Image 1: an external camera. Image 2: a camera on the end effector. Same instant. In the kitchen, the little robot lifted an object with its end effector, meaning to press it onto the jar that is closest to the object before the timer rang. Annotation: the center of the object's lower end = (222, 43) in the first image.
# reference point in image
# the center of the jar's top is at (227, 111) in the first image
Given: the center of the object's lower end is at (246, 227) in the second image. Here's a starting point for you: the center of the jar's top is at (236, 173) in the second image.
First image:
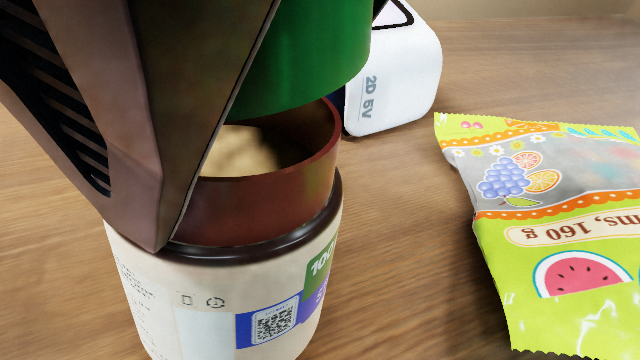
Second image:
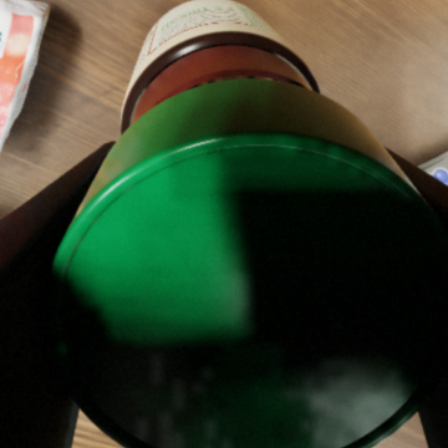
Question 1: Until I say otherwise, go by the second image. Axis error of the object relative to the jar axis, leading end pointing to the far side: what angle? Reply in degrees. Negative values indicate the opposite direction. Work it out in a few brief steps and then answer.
If it were straight, the object would be seen about 46° from end-on
It's seen about 42° from end-on
Its tail end leans 46 - 42 = 4° to the near side, so its leading end points to the far side
Answer: 4
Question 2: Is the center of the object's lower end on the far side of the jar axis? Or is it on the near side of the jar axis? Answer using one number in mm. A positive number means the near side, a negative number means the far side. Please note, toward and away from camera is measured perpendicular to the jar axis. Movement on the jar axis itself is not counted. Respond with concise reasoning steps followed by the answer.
The second image: leading end at (246, 227), jar at (236, 173)
The first image: leading end at (222, 43), jar at (227, 111)
Let g be the gap along the axis, d the offset away from the second image's camera, and s the offset to the right in the second image
s ≈ -0.5 mm
In the second image it looks 10.7 mm out along the axis: 0.63 g + 0.78 d = 10.7
In the first image it looks 15.4 mm out along the axis: 0.89 g - 0.22 d + 0.41 s = 15.4
Solving: g = 17.4 mm, d = -0.4 mm
Answer: 0.4
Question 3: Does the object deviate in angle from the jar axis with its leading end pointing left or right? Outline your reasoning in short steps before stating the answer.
Leading end at (246, 227)
20 mm back along its center line: (255, 324)
If it were straight, that would be at (270, 329)
The difference has a component of 13.5 px left
At about 6.33 px/mm, that's 13.5 / 6.33 = 2.1 mm
Its tail end leans asin(2.1 / 20) = 6° that way, so its leading end points right
Answer: right
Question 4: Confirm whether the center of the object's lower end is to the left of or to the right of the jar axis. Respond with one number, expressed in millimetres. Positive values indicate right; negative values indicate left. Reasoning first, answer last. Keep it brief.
Leading end at (246, 227), jar at (236, 173)
Gap along the axis ≈ 17.5 mm
Pushed straight on, it lands at (234, 172)
Its miss has a component of 2.0 px left
Scale that way ≈ 3.81 px/mm
Offset = 2.0 / 3.81 = 0.5 mm
Answer: -0.5
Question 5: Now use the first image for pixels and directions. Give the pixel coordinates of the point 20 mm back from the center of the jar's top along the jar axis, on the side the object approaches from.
(224, 32)
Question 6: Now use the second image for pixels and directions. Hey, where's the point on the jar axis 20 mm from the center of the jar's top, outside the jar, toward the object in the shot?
(252, 237)
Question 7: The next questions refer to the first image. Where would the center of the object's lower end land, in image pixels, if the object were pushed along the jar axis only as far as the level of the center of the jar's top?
(225, 112)
